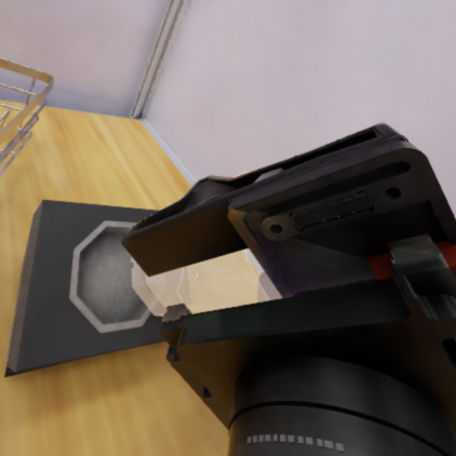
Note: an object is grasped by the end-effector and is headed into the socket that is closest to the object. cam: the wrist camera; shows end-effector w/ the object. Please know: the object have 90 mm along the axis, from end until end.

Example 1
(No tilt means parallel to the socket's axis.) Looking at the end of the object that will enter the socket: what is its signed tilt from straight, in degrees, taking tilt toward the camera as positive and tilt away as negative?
16°

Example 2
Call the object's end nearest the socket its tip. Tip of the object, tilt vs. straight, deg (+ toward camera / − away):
16°

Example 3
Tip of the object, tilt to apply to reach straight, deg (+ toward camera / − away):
-16°

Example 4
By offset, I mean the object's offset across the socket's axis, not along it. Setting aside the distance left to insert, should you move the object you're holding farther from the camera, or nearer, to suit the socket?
Nearer

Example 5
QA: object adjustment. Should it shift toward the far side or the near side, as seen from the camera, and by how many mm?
Near side, 20.3 mm

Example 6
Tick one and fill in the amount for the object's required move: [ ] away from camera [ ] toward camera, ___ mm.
Toward camera, 20.3 mm
